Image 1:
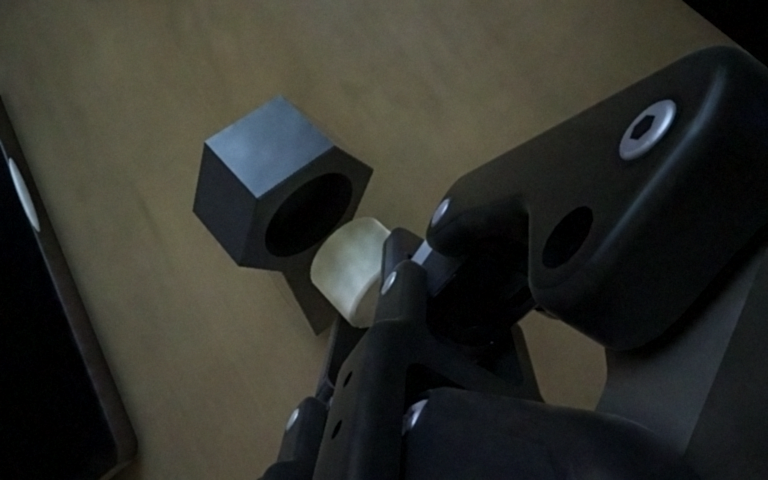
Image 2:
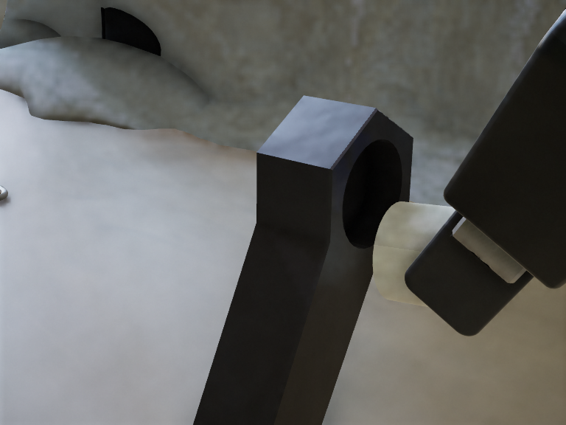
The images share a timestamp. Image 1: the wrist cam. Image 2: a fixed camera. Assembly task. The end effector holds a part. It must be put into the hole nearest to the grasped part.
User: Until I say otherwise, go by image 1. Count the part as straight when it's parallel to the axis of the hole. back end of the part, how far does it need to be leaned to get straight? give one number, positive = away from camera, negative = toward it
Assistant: +7°
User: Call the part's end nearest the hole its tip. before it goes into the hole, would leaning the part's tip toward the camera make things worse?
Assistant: no
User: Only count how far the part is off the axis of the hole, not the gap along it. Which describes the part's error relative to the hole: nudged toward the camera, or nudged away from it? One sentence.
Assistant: It's nudged away from the camera.
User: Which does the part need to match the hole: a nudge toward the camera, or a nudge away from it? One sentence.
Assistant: It needs a nudge toward the camera.
